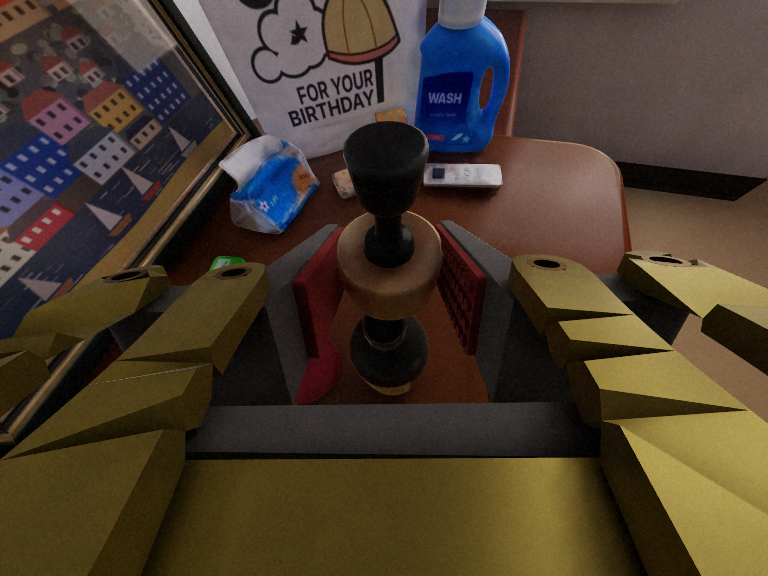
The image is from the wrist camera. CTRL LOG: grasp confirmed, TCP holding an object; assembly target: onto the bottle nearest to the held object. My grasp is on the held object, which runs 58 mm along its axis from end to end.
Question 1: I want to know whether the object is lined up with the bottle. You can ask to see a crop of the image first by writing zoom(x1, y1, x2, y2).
zoom(280, 70, 610, 400)
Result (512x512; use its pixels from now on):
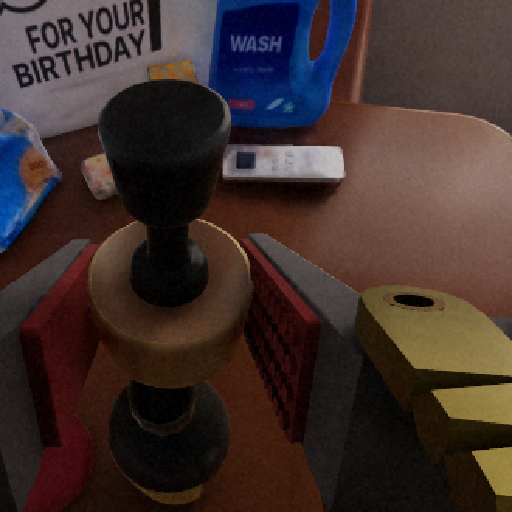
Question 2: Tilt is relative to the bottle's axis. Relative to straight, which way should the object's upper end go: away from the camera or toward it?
Its upper end should go toward the camera.
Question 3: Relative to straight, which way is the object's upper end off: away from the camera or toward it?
Its upper end is off away from the camera.
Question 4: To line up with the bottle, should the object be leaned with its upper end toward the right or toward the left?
Its upper end should be leaned toward the left.
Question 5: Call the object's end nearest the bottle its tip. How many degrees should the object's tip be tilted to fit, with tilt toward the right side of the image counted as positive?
2°
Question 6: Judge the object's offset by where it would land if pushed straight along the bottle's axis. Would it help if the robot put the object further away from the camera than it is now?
Yes
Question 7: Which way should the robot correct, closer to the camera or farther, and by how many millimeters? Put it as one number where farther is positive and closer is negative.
+9.0 mm
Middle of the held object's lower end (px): (170, 325)
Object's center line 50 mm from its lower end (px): (165, 162)
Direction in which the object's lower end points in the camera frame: [0.04, 0.48, 0.87]
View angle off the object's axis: 31°
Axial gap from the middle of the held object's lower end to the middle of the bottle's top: 7.96 cm
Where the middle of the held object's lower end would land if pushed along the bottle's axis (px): (179, 409)
